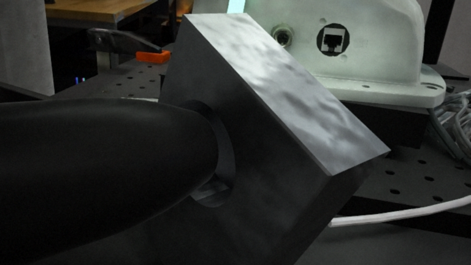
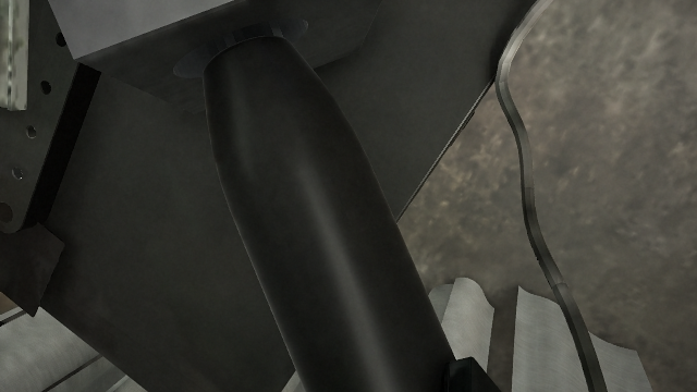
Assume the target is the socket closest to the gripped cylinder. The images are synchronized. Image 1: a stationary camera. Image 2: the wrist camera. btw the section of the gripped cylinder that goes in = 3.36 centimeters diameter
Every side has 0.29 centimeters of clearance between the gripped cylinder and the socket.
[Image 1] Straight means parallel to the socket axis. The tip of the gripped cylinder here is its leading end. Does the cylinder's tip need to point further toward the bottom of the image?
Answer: No
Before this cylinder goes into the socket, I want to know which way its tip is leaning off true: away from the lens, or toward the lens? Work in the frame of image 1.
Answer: Away from the lens
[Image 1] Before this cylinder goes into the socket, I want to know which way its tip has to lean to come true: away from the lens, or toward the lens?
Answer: Toward the lens
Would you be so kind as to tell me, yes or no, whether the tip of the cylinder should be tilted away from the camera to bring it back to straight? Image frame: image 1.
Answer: No
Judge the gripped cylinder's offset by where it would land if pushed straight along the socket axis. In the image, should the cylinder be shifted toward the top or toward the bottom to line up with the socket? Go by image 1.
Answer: Toward the bottom
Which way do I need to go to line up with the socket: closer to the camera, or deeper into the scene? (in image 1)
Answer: Deeper into the scene.
